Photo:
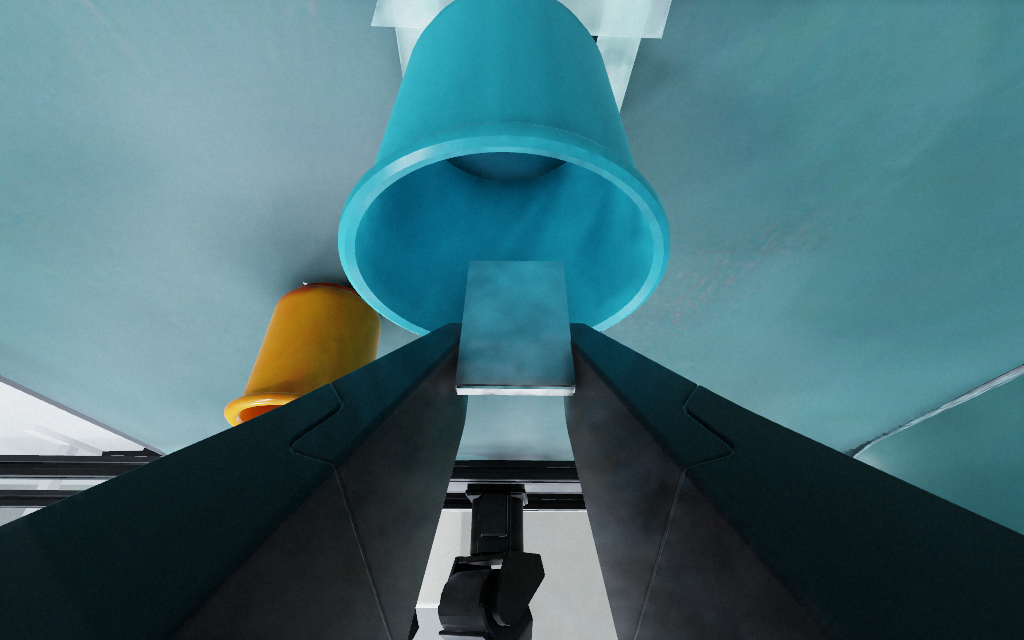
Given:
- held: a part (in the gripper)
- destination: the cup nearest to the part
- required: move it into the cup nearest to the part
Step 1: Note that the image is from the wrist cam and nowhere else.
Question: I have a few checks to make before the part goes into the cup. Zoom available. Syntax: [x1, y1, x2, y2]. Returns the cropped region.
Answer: [210, 60, 770, 620]
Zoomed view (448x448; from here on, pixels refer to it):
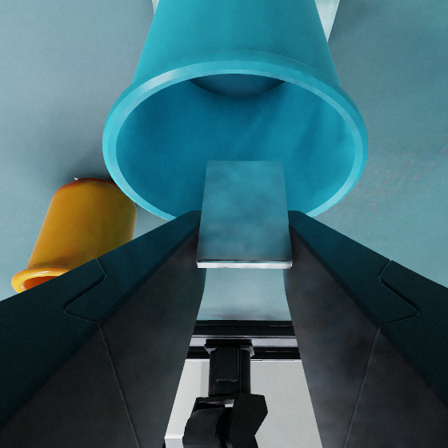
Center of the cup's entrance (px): (235, 173)
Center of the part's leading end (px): (244, 198)
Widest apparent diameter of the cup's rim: 244 px
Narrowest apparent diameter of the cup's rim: 154 px
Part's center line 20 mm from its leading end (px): (244, 258)
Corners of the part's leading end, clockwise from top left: (207, 159), (282, 160), (274, 229), (213, 229)
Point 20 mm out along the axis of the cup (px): (235, 240)
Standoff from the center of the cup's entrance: 0.0039 m
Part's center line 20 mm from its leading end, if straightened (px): (245, 265)
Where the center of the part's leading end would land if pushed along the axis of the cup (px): (244, 186)
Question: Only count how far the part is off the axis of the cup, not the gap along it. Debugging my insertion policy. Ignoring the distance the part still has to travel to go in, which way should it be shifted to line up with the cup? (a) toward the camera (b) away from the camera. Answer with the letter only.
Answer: a
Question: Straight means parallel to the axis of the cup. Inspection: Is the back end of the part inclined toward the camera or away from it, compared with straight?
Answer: The back end is inclined 11° toward the camera.
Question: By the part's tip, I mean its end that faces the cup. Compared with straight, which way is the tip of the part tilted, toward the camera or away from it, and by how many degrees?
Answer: Away from the camera, 11°
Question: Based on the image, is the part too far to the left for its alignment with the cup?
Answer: No
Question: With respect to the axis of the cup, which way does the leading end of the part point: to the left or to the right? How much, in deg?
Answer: 1° right
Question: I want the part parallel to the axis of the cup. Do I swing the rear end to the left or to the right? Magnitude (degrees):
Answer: 1° right
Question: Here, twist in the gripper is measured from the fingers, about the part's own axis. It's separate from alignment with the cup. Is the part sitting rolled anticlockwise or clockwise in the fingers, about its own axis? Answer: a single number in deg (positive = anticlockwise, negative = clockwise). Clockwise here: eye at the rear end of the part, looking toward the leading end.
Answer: -1
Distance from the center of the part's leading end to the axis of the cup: 0.0063 m
